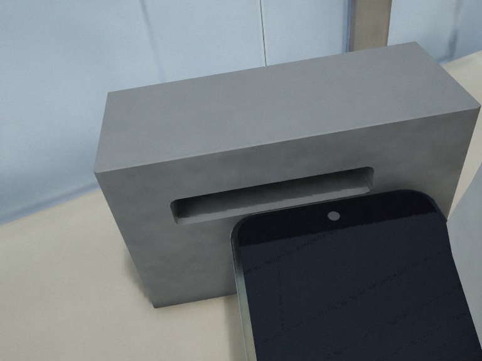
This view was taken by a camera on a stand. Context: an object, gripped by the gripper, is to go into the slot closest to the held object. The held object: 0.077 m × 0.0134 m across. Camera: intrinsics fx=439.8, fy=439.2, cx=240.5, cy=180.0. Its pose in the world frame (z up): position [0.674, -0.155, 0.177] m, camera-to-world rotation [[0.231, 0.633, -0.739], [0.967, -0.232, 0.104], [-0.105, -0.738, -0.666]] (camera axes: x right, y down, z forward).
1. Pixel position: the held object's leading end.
(326, 210)
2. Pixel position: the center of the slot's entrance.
(273, 196)
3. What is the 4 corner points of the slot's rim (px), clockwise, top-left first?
(168, 200), (374, 165), (371, 192), (176, 226)
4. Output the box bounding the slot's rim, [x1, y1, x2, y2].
[168, 165, 374, 226]
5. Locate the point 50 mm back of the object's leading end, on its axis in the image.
(370, 329)
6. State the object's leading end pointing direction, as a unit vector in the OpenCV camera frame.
[-0.12, -0.68, 0.72]
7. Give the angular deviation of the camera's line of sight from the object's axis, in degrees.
50.3°
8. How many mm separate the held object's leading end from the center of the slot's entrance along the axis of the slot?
4 mm
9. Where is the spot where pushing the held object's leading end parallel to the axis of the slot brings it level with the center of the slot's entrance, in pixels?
(323, 202)
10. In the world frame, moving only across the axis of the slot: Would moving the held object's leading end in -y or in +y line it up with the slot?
-y
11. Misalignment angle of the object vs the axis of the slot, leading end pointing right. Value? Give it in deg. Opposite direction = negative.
+1.0
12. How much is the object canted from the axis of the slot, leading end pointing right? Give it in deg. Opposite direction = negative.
+1.0
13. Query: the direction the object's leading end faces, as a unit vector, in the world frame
[-0.99, 0.11, 0.03]
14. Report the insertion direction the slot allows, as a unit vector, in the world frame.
[-0.99, 0.10, 0.00]
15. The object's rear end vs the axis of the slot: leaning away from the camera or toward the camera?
Away
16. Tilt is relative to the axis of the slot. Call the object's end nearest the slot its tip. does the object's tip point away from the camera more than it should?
no
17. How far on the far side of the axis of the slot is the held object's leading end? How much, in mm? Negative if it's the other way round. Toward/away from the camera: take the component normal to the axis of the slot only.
+12
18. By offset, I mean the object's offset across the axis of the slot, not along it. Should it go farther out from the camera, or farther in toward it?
Farther in toward the camera, 12 mm.
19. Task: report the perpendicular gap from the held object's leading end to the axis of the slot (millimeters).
21 mm
